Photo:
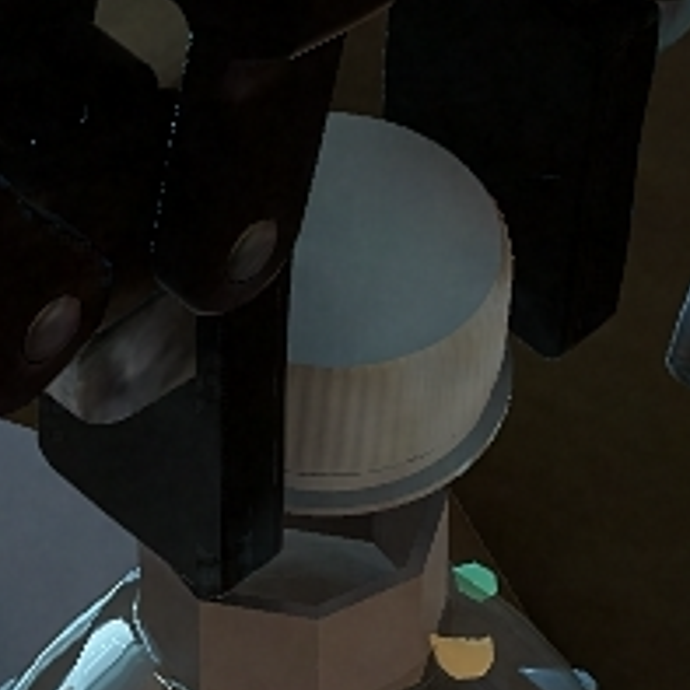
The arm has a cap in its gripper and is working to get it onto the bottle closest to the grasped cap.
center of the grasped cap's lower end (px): [320, 369]
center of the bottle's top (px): [293, 511]
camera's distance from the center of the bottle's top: 35.4 cm
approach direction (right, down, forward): [-0.04, 0.76, 0.65]
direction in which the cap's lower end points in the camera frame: [-0.09, 0.66, 0.74]
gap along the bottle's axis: 5.1 mm
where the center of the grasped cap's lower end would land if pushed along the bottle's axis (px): [320, 416]

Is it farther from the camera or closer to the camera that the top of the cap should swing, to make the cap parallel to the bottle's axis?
farther

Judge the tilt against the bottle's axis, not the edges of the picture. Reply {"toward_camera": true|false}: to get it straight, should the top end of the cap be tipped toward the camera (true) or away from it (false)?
{"toward_camera": false}

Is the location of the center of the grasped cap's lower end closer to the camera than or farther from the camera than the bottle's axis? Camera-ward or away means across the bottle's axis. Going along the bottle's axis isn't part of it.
farther

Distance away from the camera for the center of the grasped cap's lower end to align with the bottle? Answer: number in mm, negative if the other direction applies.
-11.1

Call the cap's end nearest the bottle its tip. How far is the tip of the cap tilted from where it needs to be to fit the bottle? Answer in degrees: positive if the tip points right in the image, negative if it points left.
-2.8°

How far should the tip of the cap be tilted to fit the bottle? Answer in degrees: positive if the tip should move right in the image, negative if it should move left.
+2.8°
